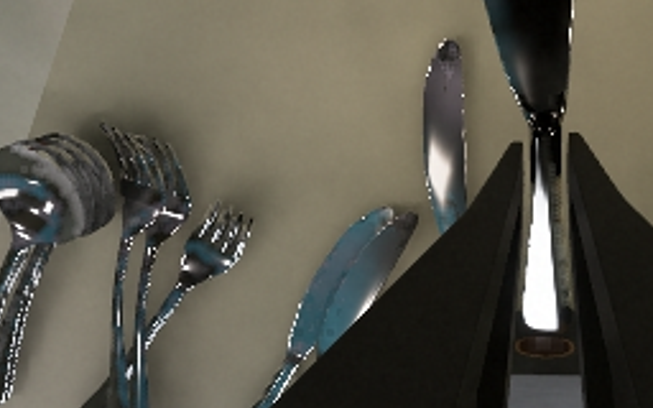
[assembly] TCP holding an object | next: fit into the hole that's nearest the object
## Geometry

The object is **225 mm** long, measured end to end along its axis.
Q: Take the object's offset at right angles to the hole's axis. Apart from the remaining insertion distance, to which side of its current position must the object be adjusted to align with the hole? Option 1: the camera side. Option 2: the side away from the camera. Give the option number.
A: 1
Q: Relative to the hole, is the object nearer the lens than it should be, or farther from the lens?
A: Farther
